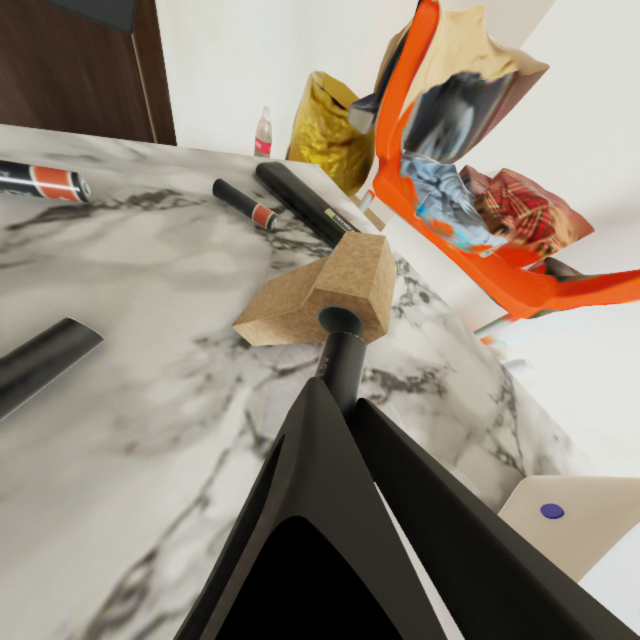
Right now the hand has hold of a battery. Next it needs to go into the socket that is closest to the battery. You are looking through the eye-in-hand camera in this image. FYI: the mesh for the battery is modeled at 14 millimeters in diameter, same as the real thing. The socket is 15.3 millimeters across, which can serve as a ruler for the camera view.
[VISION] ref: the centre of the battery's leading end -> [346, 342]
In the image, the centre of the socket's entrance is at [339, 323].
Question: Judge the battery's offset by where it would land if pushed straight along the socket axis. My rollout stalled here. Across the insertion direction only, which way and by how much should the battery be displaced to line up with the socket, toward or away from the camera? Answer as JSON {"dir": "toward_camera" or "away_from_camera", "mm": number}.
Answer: {"dir": "toward_camera", "mm": 1.4}
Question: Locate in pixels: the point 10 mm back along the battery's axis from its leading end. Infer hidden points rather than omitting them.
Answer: [339, 370]
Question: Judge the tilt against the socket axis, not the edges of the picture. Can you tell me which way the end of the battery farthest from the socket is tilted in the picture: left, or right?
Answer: Right
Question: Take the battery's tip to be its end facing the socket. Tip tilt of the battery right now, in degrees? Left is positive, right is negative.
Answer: +2°
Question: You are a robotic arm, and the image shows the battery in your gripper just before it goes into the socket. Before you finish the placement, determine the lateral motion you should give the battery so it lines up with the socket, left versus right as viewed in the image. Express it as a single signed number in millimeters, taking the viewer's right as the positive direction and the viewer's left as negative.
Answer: -4.5 mm
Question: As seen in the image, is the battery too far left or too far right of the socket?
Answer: Too far right
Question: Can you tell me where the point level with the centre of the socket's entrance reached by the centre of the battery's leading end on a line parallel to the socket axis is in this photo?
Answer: [350, 329]
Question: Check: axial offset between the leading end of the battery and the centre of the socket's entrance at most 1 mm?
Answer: no
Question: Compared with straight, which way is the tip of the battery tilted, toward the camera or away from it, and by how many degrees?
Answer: Toward the camera, 8°
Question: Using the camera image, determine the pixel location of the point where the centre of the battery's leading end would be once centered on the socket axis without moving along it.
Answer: [334, 335]
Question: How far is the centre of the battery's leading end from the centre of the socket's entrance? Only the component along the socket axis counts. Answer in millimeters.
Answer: 5.6 mm
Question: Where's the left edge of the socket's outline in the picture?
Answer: [318, 316]
